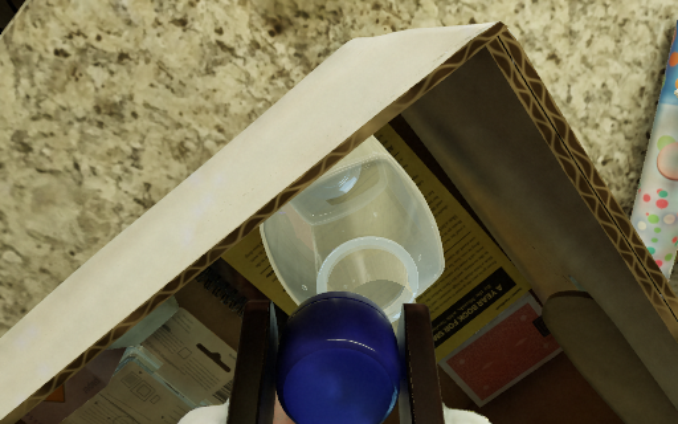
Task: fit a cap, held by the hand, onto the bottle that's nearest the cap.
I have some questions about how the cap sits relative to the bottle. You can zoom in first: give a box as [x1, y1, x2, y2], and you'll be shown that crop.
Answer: [230, 184, 470, 424]
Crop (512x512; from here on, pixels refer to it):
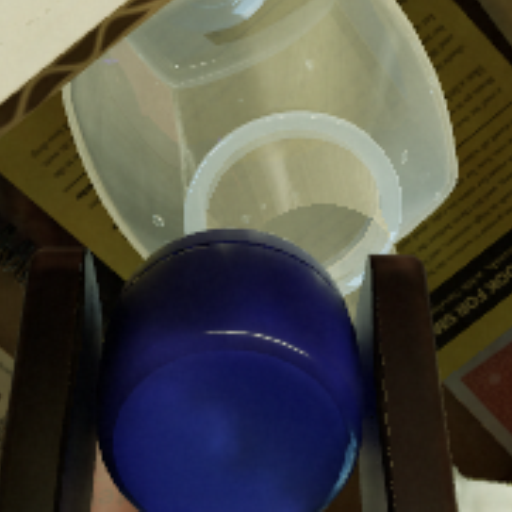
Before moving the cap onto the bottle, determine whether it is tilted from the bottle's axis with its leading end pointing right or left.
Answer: Right
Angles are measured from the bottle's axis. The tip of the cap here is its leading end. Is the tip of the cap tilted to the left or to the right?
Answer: The tip is tilted to the right.
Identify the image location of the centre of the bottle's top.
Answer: [315, 281]
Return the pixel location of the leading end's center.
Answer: [231, 327]
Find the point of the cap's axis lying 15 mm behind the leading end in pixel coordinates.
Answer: [230, 404]
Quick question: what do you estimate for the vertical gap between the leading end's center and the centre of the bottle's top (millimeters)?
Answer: 5.9 mm
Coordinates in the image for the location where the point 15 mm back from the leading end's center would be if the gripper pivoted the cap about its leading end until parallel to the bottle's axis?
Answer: [244, 403]
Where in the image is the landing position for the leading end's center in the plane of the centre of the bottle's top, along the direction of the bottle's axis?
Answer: [226, 301]
